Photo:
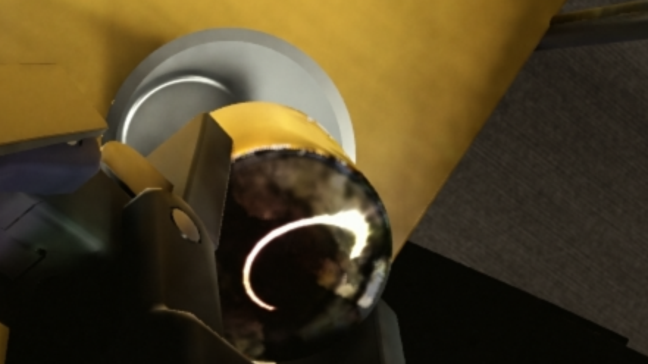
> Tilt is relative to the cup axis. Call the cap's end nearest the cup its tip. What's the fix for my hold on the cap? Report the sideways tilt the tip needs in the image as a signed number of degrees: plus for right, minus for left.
-2°

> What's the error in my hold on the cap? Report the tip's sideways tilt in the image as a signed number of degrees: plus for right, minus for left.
2°

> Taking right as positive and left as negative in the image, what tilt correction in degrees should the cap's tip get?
-2°

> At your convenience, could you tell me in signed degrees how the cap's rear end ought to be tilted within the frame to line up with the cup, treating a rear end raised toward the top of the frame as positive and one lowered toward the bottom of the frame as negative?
+15°

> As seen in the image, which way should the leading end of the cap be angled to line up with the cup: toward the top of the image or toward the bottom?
bottom

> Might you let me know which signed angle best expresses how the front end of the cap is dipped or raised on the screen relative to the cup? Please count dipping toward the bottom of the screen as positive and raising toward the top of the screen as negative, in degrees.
-15°

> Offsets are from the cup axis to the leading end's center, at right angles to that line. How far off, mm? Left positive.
0.9 mm

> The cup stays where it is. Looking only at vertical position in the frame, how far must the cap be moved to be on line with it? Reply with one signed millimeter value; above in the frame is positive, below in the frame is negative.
+6.0 mm

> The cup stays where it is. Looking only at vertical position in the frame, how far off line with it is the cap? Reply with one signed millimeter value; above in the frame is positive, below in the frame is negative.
-6.0 mm
